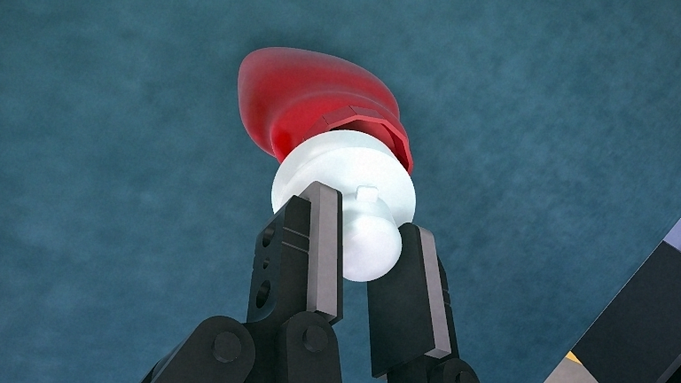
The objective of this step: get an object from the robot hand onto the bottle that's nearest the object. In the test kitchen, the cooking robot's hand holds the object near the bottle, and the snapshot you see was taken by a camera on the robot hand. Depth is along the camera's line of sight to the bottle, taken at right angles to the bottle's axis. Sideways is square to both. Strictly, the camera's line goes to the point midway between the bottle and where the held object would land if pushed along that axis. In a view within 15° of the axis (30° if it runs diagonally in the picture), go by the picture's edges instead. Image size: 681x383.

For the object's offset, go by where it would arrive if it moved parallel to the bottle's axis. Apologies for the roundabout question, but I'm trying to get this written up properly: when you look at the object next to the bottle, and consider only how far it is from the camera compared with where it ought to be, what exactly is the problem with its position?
It's too far from the camera

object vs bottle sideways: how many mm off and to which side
9.1 mm, left

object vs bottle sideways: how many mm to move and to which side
9.1 mm, right

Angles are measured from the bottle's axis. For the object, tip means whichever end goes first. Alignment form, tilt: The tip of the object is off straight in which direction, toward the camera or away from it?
The tip is off straight by 7° toward the camera.

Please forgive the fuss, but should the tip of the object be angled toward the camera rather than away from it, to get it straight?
No
